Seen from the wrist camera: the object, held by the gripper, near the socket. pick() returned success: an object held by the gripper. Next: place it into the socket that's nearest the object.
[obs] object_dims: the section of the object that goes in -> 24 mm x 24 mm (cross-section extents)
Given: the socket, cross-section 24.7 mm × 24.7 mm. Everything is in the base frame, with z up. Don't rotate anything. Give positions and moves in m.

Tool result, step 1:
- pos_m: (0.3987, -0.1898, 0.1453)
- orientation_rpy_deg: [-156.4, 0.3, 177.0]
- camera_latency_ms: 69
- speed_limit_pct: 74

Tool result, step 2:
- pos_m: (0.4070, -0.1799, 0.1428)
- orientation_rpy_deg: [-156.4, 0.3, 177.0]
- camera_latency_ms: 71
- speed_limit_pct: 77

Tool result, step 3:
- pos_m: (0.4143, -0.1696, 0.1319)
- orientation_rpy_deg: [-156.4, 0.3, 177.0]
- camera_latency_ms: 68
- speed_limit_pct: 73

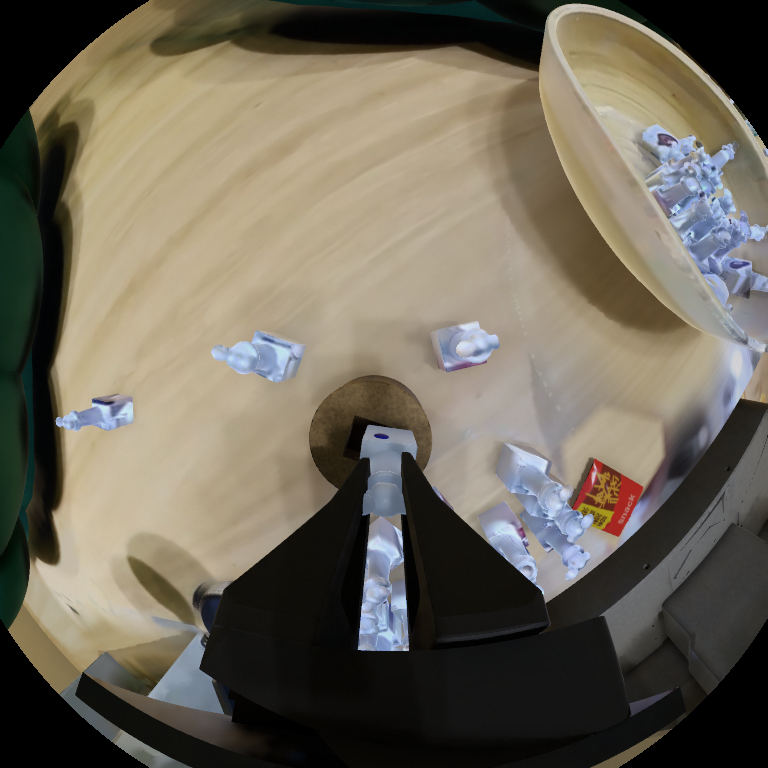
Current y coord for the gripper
-0.1696 m

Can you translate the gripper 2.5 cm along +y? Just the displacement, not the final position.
(0.0000, 0.0250, 0.0000)

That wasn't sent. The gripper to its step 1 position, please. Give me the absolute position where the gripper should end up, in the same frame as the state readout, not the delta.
(0.3987, -0.1898, 0.1453)
